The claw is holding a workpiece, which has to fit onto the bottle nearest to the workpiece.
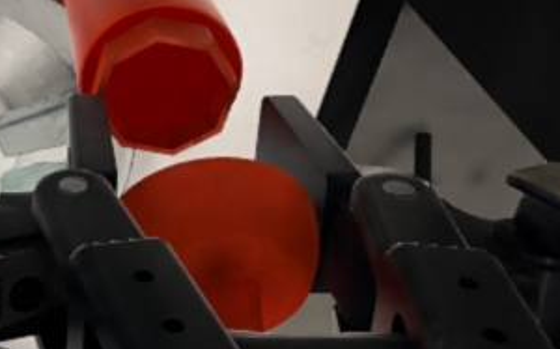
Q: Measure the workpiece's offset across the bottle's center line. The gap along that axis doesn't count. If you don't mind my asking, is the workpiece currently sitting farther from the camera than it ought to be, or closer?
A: farther
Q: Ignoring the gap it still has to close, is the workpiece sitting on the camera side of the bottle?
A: No
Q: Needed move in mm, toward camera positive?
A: 5 mm
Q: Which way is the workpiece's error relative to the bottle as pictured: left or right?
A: Right
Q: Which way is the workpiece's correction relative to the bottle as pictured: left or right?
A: Left
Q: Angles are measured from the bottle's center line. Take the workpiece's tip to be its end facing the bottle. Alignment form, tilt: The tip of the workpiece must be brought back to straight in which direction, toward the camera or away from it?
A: The tip must be brought back 8° away from the camera.
